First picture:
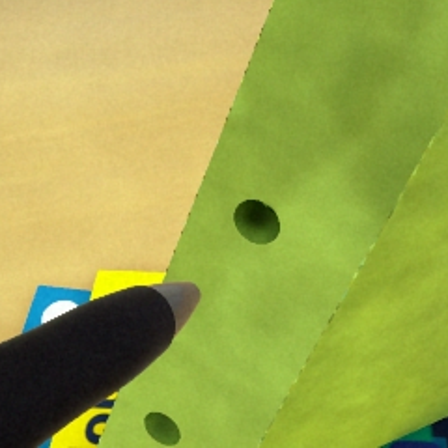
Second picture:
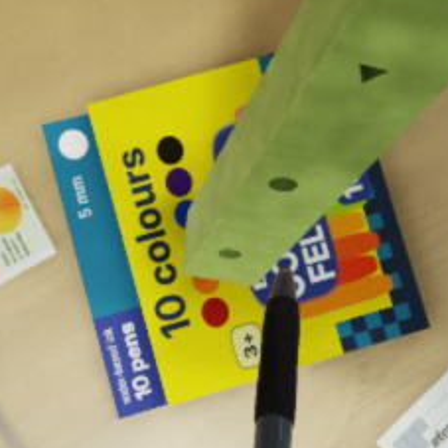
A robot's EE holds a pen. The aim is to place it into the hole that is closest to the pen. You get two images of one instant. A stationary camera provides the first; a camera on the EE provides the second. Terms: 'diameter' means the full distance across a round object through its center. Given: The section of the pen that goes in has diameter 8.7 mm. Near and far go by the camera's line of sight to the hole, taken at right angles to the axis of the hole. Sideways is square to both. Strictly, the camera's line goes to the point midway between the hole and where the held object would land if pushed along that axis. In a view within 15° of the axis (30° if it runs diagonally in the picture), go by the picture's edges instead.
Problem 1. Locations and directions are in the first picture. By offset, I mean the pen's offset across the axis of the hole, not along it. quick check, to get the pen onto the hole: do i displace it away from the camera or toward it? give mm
away from the camera, 5.9 mm
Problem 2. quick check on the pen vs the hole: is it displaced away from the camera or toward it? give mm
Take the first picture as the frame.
toward the camera, 5.9 mm
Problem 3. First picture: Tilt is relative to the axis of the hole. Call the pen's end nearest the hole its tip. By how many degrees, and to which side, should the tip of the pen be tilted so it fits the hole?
10° to the left
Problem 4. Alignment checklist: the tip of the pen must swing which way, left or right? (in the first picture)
left
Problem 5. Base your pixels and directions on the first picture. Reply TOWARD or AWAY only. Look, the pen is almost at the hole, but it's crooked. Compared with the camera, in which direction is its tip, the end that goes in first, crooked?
AWAY
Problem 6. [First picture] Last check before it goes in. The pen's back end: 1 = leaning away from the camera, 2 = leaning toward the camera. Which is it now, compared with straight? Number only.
2
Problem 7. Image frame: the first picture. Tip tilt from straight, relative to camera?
15° away from the camera.
